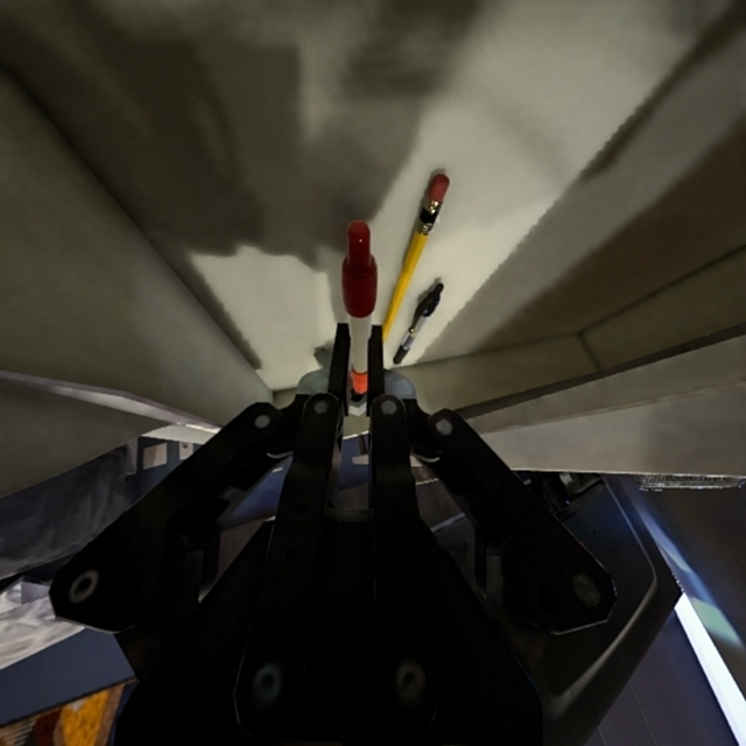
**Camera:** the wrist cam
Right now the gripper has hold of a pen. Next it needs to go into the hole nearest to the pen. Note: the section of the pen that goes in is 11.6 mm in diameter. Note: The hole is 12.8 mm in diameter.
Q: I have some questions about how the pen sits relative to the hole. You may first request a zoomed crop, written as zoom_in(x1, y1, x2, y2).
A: zoom_in(300, 340, 420, 460)
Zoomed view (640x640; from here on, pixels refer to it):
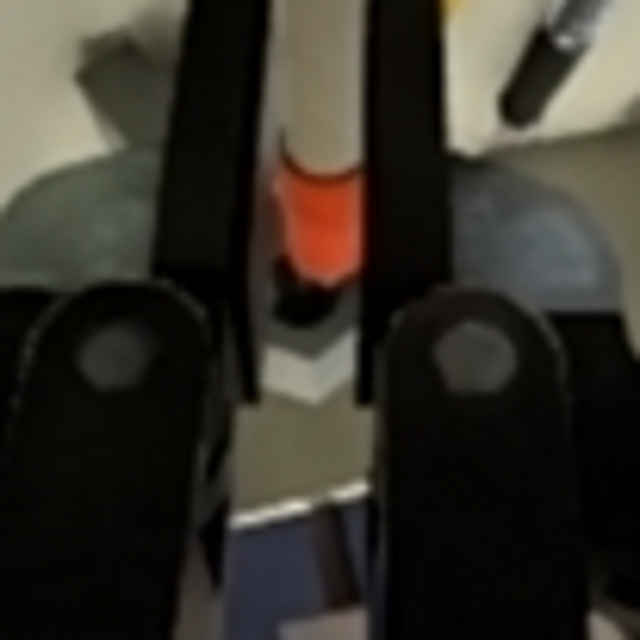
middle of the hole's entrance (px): [300, 289]
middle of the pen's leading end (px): [328, 271]
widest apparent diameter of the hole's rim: 82 px
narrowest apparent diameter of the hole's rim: 79 px
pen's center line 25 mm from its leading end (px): [327, 222]
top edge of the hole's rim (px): [301, 249]
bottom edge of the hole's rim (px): [299, 329]
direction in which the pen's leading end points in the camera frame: [-0.05, 0.34, 0.94]
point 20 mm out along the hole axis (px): [298, 255]
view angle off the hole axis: 14°
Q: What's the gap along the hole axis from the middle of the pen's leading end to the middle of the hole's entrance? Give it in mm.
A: Unclear from nearly end-on: roughly 0 to 19 mm. A side view would settle it.
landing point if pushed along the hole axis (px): [328, 276]
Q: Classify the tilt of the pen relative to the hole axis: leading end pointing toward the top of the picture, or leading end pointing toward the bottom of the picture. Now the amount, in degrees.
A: 1° down
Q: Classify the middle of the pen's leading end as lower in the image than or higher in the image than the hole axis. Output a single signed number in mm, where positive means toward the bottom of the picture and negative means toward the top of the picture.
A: -2.2
